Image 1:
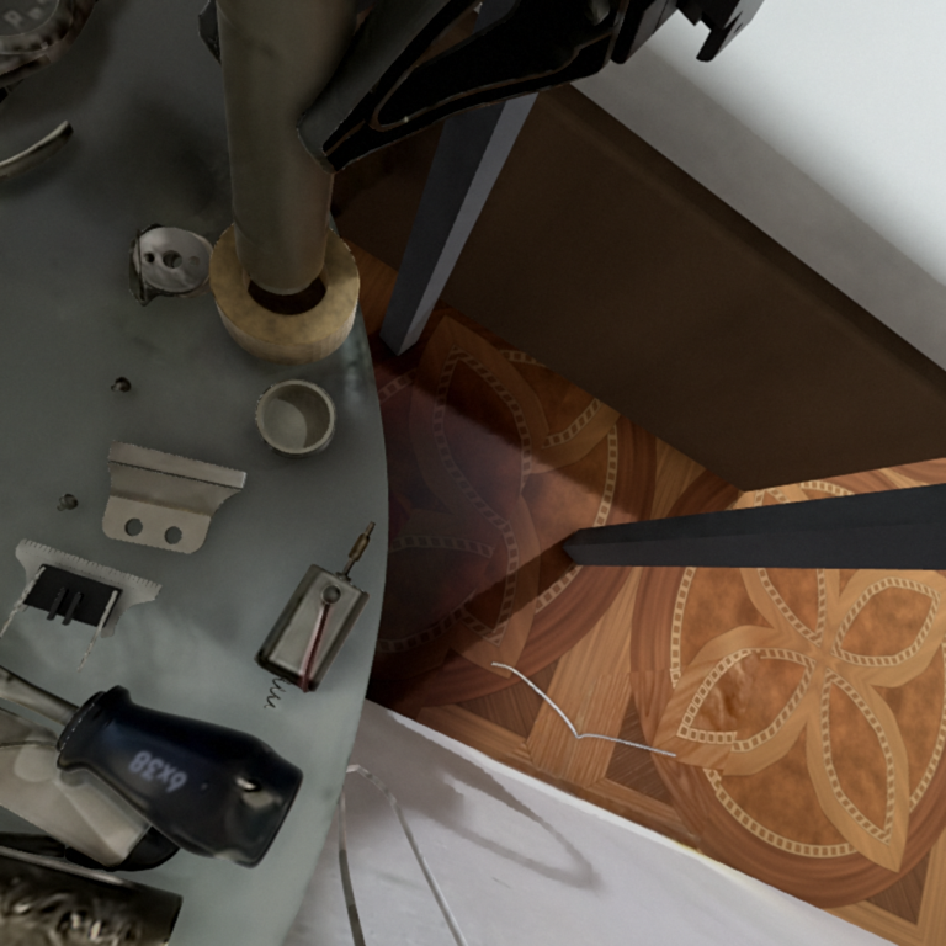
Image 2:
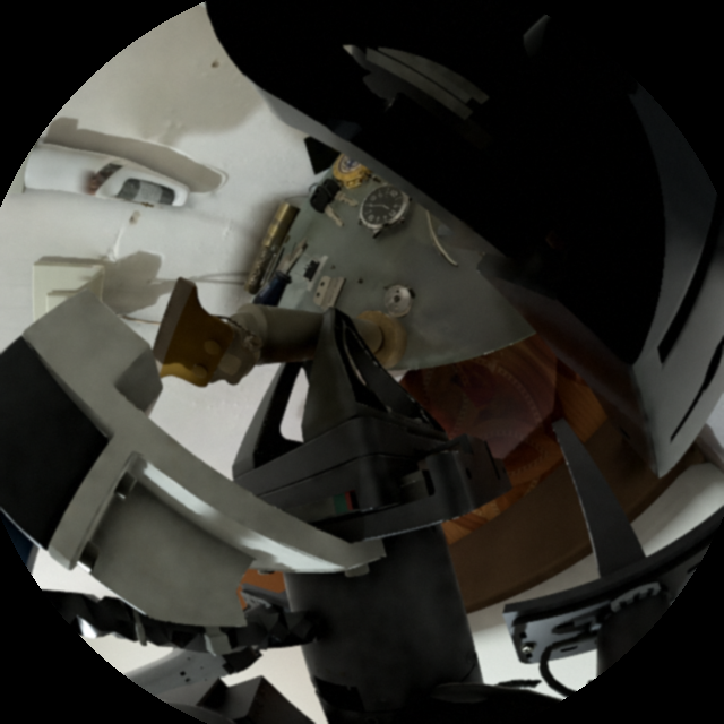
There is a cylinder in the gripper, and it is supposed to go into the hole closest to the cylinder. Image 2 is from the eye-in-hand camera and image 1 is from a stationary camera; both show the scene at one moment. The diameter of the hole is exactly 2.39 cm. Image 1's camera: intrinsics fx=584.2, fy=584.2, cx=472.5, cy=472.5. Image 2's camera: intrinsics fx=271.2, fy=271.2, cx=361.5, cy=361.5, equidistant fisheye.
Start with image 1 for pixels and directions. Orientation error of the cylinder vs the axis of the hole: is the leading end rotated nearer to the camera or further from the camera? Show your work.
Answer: If it were straight, the cylinder would be seen about 27° from end-on
It's seen about 35° from end-on
Its back end leans 35 - 27 = 8° further from the camera, so its leading end points nearer to the camera
Final answer: Nearer
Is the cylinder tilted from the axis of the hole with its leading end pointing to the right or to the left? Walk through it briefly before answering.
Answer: Leading end at (280, 266)
50 mm back along its center line: (284, 121)
If it were straight, that would be at (268, 147)
The difference has a component of 18.5 px to the right
At about 5.12 px/mm, that's 18.5 / 5.12 = 3.6 mm
Its back end leans asin(3.6 / 50) = 4° that way, so its leading end points to the left
Final answer: Left
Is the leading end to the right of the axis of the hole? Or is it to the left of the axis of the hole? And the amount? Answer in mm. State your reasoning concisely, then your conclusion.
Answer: Leading end at (280, 266), hole at (286, 275)
Gap along the axis ≈ 2.3 mm
Pushed straight in, it lands at (281, 269)
Its miss has a component of 4.6 px to the left
Scale that way ≈ 3.62 px/mm
Offset = 4.6 / 3.62 = 1.3 mm
Final answer: 1.3 mm left
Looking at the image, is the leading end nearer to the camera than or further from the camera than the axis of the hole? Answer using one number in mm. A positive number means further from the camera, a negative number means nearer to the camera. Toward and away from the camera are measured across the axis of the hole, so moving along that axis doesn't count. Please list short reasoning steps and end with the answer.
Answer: Image 1: leading end at (280, 266), hole at (286, 275)
Image 2: leading end at (370, 337), hole at (369, 339)
Let g be the gap along the axis, d the offset away from image 1's camera, and s the offset to the right in image 1
s ≈ -1.3 mm
In image 1 it looks 2.7 mm out along the axis: 0.44 g + 0.9 d + 0.01 s = 2.7
In image 2 it looks -0.2 mm out along the axis: 0.54 g - 0.84 d - 0.05 s = -0.2
Solving: g = 2.4 mm, d = 1.8 mm
Final answer: 1.8
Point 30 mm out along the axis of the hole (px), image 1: (281, 217)
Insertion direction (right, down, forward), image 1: [-0.26, 0.15, 0.95]
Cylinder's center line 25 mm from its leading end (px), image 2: (352, 337)
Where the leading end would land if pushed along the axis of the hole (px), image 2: (371, 337)
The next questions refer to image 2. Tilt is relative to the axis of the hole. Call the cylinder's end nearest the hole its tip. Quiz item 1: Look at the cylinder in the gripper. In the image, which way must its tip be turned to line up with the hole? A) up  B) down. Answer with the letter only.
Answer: B
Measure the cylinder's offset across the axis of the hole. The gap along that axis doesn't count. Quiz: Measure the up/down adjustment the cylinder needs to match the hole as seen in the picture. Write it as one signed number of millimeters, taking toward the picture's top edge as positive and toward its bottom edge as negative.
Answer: -1.4 mm
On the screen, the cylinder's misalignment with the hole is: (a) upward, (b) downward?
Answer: (a) upward
